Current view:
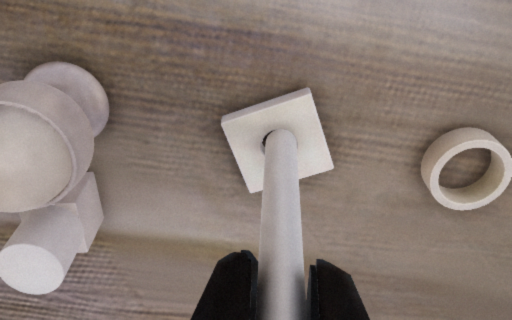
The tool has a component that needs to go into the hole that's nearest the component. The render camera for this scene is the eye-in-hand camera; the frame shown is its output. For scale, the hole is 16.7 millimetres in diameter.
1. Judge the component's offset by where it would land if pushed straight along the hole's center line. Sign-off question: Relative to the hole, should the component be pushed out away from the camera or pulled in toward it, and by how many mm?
Out away from the camera, 3.2 mm

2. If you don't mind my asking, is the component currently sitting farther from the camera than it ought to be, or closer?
closer

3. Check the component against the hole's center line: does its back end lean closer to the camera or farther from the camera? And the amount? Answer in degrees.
0 degrees

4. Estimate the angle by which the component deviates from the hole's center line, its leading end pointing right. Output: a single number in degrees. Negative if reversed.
2

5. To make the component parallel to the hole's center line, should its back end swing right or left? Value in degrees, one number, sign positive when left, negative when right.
-2

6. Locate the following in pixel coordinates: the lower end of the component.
(281, 142)

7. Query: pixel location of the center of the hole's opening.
(279, 145)

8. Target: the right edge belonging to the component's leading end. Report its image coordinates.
(296, 141)

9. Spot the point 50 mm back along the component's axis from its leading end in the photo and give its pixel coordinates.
(282, 201)

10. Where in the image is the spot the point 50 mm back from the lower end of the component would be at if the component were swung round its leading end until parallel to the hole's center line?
(287, 200)

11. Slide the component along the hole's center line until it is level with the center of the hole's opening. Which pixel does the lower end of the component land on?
(280, 139)
